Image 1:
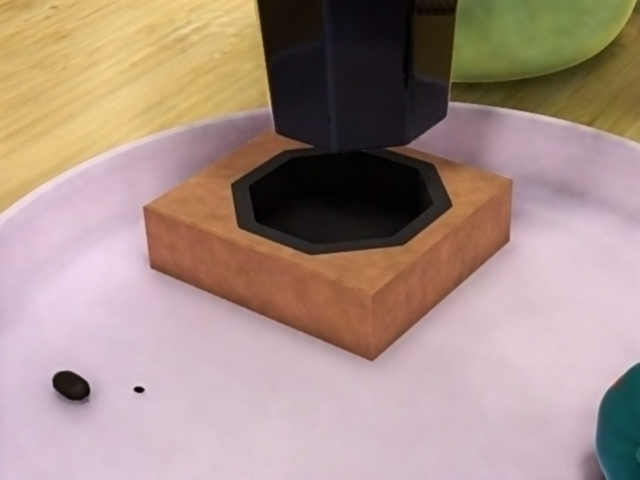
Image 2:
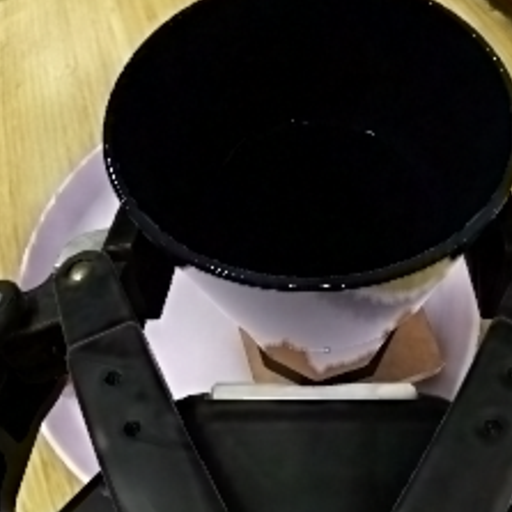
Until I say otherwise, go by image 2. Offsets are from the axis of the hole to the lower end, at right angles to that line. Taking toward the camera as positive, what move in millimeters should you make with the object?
-6.8 mm
